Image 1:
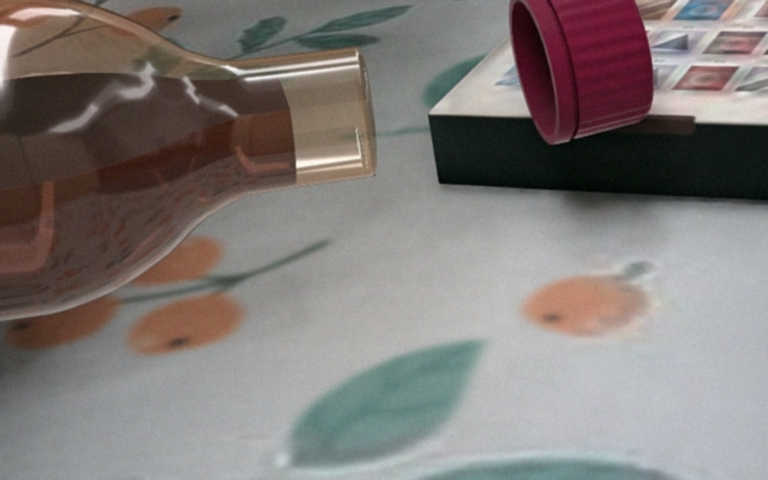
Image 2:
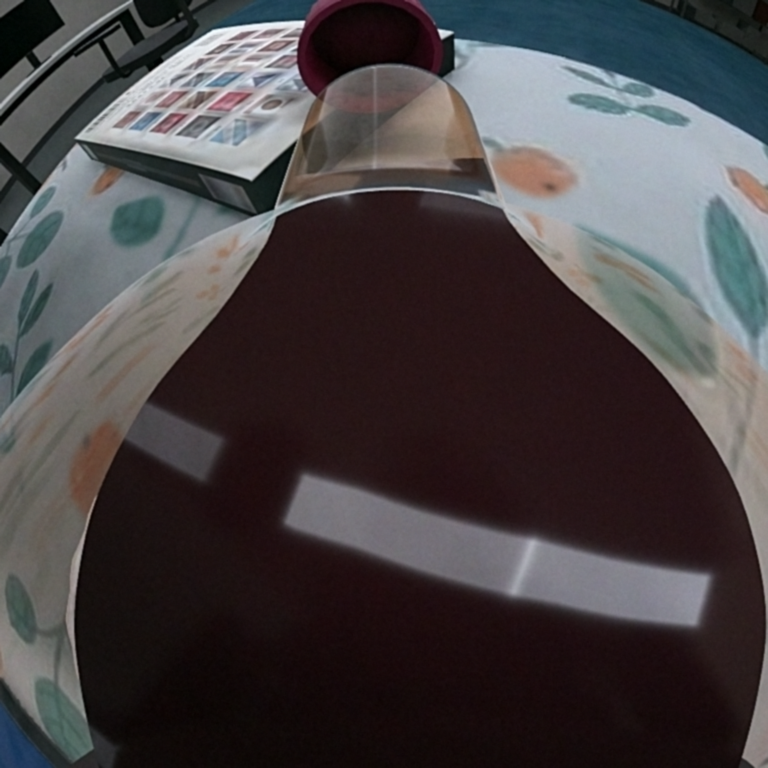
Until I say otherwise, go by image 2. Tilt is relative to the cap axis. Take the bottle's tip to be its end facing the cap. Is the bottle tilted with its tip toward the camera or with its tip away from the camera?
It's tilted 5.8° with its tip away from the camera.
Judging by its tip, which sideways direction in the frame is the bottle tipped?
Right
